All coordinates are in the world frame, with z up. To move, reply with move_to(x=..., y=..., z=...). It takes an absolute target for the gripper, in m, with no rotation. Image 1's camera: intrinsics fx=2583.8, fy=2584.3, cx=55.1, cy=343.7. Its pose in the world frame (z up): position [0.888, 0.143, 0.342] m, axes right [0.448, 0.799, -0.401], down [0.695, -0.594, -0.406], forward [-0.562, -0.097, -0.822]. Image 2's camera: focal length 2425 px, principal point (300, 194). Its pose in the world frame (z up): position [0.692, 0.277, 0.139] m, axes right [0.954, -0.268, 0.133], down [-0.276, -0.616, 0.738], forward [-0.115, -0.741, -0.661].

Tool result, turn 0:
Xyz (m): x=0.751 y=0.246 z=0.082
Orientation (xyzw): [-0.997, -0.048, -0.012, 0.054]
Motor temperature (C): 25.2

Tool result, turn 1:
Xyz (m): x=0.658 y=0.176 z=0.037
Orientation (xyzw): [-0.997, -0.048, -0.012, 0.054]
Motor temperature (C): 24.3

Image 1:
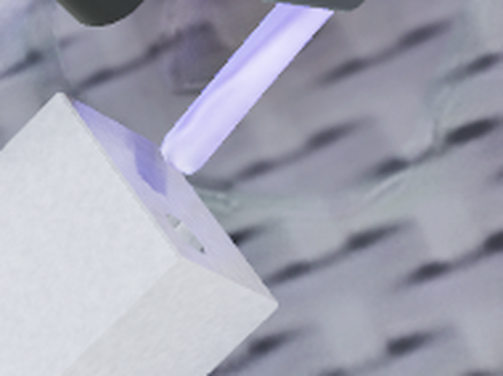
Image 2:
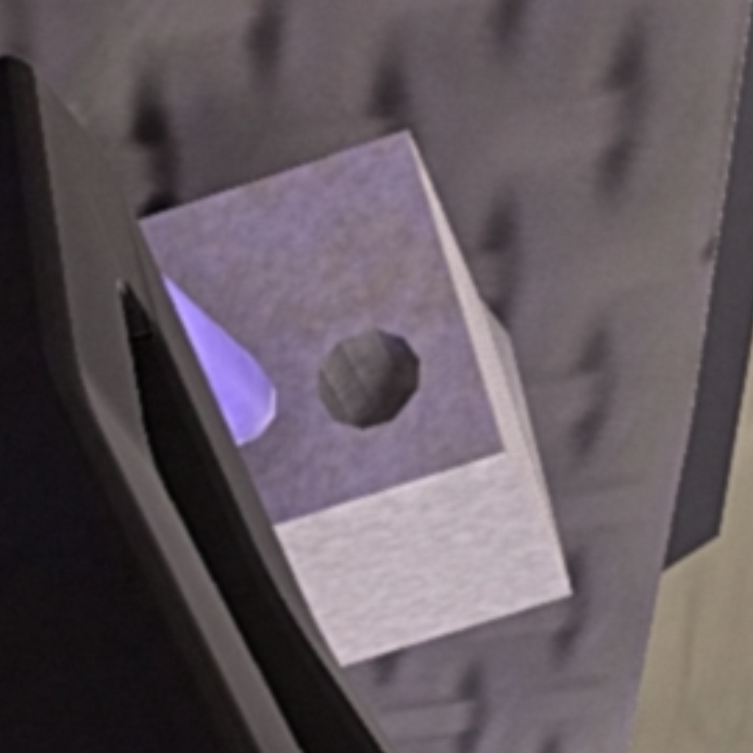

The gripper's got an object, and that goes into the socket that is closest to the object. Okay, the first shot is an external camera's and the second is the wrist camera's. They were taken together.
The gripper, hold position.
move_to(x=0.658, y=0.176, z=0.037)
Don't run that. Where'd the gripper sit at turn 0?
x=0.751 y=0.246 z=0.082
